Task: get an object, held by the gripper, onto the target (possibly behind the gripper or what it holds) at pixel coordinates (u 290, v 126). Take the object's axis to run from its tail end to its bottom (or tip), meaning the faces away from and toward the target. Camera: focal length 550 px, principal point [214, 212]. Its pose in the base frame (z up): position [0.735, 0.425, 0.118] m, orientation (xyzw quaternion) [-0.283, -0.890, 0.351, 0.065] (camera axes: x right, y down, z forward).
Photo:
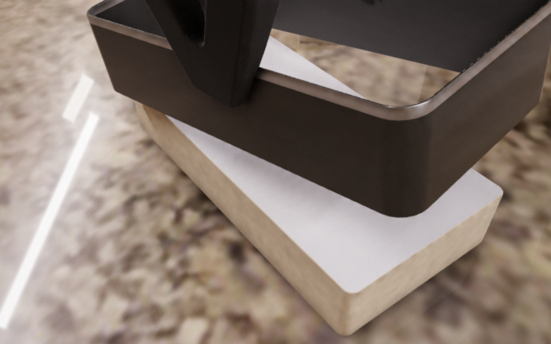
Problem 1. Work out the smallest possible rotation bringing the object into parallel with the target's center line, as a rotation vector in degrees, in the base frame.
[-10, -2, 0]
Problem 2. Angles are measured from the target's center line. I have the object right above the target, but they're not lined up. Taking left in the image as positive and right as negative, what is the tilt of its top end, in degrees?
8.0°
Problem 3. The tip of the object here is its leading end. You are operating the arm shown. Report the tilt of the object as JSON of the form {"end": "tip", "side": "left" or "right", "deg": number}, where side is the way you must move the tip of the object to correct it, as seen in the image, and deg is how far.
{"end": "tip", "side": "left", "deg": 8.0}
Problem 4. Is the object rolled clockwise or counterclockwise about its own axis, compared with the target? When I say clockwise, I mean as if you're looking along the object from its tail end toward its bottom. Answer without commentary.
Counterclockwise
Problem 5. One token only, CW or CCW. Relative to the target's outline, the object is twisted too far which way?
CCW
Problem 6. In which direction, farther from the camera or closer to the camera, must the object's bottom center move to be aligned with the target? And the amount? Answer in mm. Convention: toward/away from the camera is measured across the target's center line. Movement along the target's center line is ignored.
0 mm
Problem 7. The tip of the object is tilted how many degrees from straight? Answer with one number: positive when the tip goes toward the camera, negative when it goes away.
+6.5°
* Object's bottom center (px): [291, 90]
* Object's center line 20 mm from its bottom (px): [282, 15]
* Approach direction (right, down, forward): [0.08, 0.66, 0.75]
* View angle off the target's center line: 50.2 deg
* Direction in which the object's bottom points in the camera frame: [0.21, 0.74, 0.64]
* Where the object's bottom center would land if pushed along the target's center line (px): [290, 127]
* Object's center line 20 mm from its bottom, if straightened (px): [293, 18]
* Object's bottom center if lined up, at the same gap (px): [291, 89]
